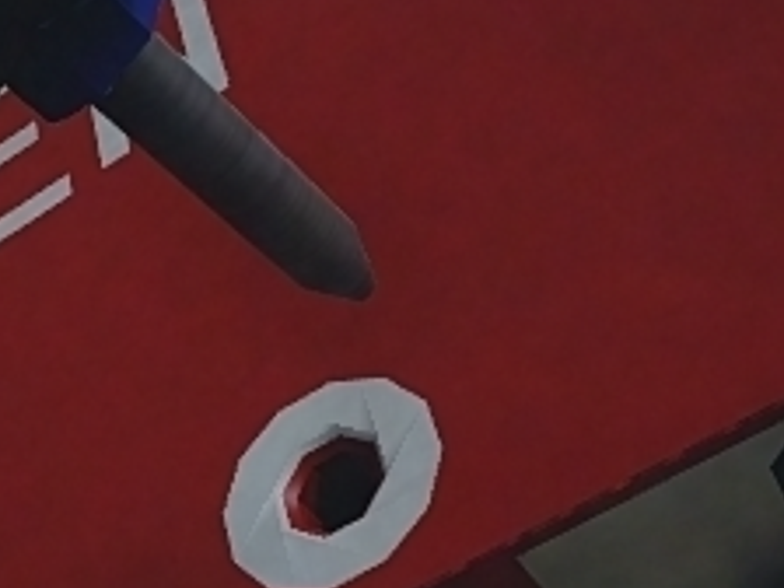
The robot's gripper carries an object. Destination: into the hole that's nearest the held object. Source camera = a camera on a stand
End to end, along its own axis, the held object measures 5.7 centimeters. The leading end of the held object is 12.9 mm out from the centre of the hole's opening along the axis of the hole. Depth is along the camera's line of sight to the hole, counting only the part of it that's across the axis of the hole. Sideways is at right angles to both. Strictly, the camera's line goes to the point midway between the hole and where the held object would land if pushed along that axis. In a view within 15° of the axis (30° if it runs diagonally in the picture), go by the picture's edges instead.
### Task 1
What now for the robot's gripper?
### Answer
Swing the object's rear end 7° right and 6° toward the camera, pivoting on its leading end. Shift the object 12.0 mm left. Then guide it straight in.
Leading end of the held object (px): (366, 291)
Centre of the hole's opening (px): (328, 482)
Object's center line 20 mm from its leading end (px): (179, 119)
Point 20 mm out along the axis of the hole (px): (192, 343)
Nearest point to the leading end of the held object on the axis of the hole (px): (245, 397)
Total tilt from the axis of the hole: 9°
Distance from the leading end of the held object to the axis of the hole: 12.0 mm
